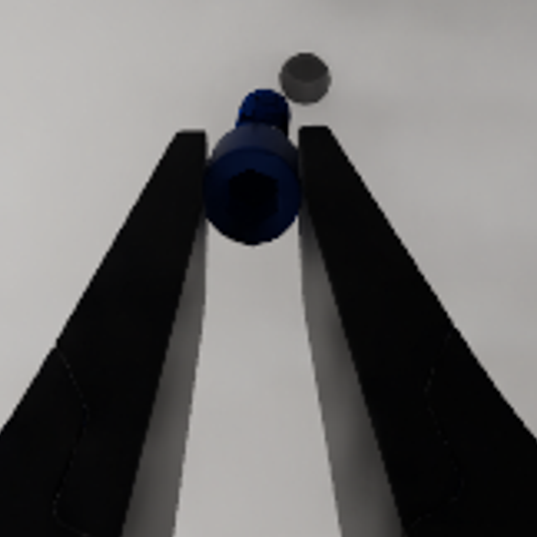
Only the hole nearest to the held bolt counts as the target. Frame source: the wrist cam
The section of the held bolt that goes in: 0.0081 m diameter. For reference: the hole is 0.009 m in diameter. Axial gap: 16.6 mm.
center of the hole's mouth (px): [305, 78]
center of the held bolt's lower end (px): [264, 112]
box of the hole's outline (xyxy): [280, 53, 330, 104]
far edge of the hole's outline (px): [301, 104]
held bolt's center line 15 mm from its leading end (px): [258, 153]
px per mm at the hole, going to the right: 5.6
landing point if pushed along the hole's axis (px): [271, 83]
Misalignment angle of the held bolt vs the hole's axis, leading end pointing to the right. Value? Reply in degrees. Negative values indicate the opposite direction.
-1
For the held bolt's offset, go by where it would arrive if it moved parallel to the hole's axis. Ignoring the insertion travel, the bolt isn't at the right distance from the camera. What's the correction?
Bring it closer to the camera.
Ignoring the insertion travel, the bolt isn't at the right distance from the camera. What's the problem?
It's too far from the camera.
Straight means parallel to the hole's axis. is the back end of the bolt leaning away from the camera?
yes
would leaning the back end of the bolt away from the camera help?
no
